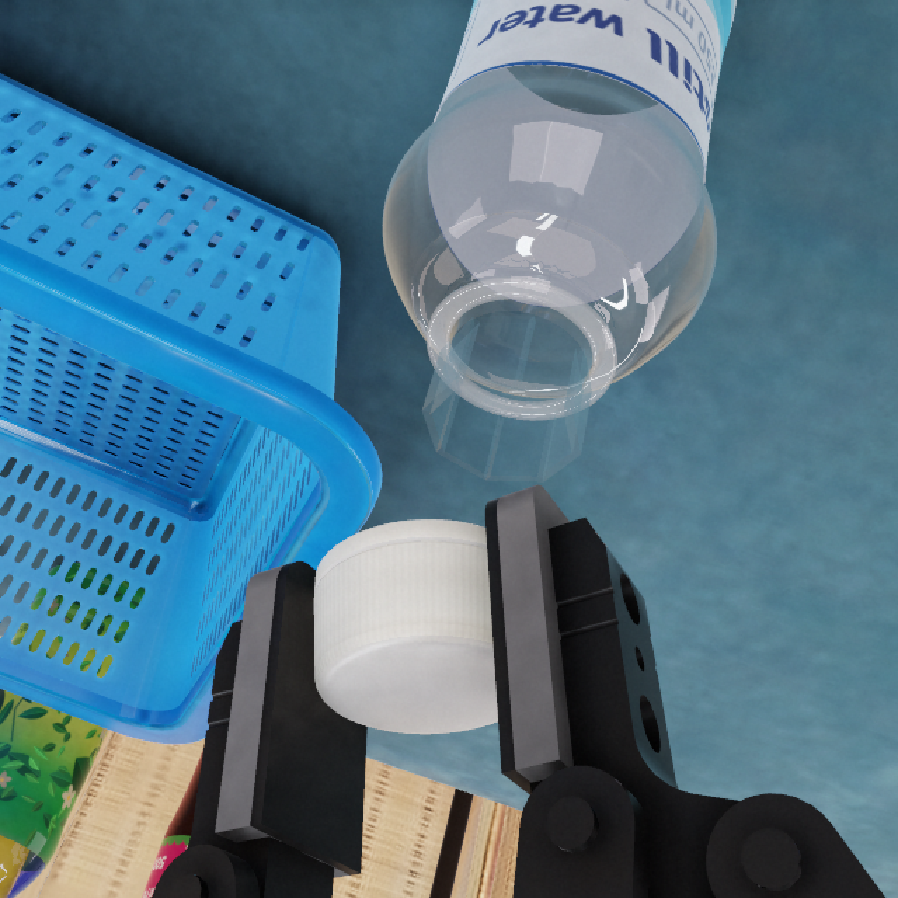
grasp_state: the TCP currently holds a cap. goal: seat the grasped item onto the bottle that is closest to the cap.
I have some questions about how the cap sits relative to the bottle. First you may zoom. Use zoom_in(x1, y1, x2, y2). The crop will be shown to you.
zoom_in(180, 230, 700, 750)
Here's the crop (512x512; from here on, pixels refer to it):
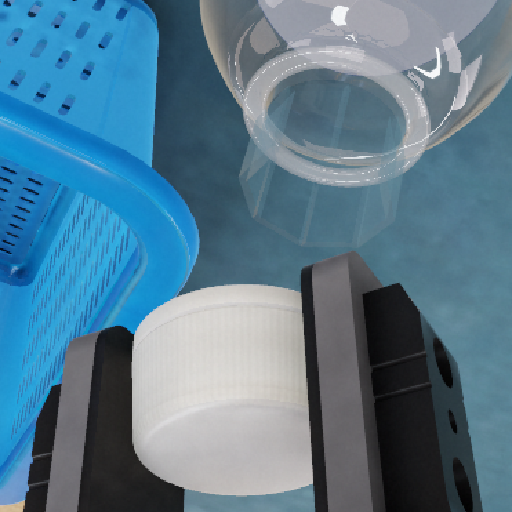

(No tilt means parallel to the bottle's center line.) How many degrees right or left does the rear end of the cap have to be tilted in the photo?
13° left.

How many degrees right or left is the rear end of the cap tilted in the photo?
13° right.

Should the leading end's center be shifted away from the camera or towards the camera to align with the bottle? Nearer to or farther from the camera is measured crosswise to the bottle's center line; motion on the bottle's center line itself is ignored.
Towards

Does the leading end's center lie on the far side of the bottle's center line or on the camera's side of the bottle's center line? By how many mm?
0.9 mm to the far side

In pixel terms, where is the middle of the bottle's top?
[316, 199]

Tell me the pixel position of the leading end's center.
[243, 343]

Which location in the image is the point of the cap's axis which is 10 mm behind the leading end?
[244, 407]

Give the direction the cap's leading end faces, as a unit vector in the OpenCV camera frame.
[-0.02, -0.79, 0.62]

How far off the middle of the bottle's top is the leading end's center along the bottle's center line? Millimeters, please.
28.4 mm

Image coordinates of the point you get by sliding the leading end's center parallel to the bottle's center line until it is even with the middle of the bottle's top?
[283, 194]
